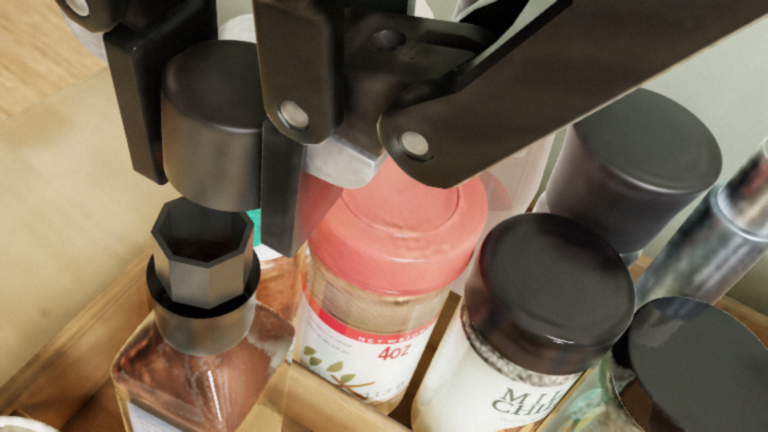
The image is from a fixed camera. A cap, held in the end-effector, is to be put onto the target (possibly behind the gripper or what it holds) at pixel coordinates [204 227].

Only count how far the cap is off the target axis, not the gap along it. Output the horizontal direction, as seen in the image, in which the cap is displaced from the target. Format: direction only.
right
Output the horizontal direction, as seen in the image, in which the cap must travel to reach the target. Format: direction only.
left
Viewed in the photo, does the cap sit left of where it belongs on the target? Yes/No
No
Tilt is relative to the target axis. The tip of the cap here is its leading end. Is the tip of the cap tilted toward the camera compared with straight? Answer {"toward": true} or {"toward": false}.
{"toward": true}
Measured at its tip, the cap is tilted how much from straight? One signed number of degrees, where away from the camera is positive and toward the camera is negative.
-4°
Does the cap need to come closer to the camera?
Yes.
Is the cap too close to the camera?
No.
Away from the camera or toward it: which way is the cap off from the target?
away
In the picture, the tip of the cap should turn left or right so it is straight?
right
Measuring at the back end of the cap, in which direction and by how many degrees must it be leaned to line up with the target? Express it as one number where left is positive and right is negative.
+3°
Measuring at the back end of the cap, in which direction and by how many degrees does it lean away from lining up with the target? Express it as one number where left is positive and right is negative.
-3°
